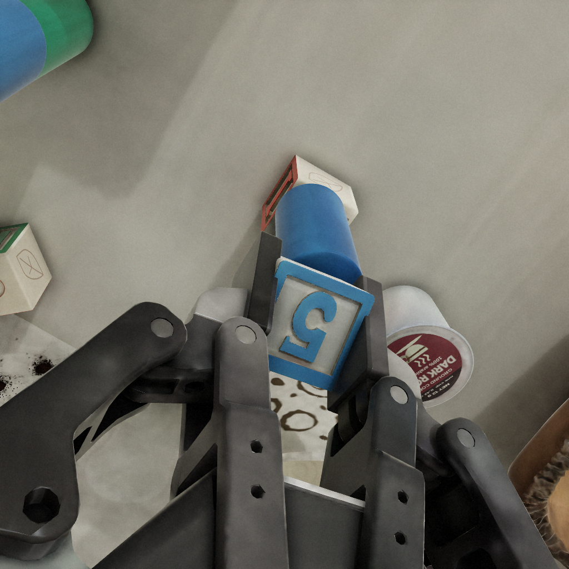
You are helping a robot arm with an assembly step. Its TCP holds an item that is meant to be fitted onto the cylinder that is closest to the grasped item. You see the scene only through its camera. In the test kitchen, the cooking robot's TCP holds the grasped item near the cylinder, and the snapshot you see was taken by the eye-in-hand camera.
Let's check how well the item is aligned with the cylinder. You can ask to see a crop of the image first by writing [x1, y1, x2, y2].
[140, 160, 420, 440]
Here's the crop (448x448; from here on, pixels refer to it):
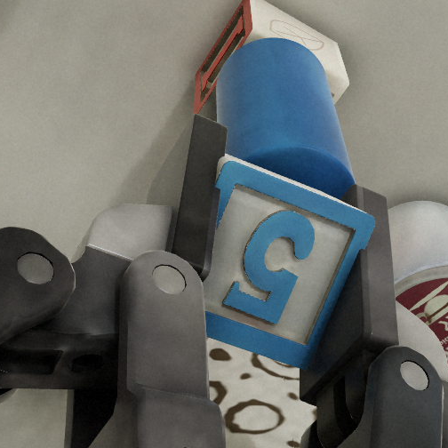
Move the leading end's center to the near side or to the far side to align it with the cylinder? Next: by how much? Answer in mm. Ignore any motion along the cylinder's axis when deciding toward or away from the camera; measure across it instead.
0 mm
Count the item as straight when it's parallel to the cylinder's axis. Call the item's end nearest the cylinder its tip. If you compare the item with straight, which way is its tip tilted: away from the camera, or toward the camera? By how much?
Away from the camera, 20 degrees
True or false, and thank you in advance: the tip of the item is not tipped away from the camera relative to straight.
False
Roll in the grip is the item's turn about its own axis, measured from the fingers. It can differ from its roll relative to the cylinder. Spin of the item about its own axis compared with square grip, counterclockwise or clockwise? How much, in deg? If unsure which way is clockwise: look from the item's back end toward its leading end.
1° counterclockwise
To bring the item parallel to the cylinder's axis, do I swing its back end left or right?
left
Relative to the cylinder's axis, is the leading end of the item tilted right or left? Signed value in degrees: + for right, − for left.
-12
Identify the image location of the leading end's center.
(234, 236)
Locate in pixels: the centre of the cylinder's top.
(289, 207)
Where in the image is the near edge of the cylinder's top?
(284, 144)
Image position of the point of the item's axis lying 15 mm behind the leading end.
(251, 253)
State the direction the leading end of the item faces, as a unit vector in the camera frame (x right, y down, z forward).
[-0.20, -0.16, 0.97]
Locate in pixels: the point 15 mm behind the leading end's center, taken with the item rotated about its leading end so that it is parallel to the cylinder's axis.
(236, 280)
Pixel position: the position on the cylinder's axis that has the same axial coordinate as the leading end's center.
(292, 229)
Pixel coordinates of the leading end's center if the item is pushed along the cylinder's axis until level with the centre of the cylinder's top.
(233, 213)
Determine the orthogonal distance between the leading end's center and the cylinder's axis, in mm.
12
